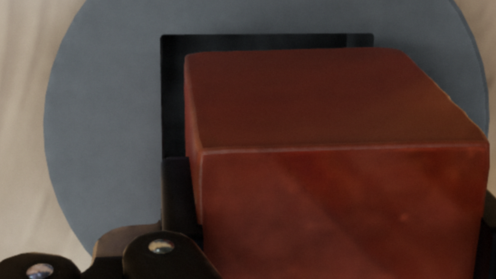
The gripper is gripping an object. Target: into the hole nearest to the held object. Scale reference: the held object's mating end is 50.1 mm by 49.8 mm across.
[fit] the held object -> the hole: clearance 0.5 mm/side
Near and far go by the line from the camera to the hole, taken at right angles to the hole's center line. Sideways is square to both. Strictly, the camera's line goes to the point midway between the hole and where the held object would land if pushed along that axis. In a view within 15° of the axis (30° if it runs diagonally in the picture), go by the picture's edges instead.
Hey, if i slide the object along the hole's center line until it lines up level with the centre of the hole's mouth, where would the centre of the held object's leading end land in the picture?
[285, 140]

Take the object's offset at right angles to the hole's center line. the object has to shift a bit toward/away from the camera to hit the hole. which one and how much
toward, 3.0 mm

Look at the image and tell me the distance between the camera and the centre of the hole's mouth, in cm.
18.7 cm

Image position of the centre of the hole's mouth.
[265, 136]

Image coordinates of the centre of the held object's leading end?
[288, 146]

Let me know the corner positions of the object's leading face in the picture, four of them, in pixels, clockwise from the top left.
[183, 51], [400, 44], [383, 232], [186, 238]

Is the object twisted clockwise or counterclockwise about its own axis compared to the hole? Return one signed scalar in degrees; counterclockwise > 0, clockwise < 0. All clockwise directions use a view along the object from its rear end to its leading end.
1

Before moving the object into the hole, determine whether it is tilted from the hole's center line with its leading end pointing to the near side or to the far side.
near side

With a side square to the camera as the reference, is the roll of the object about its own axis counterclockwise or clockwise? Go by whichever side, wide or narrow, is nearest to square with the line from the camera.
clockwise

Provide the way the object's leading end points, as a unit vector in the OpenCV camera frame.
[-0.01, -0.36, 0.93]

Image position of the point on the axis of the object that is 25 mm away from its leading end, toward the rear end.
[308, 199]
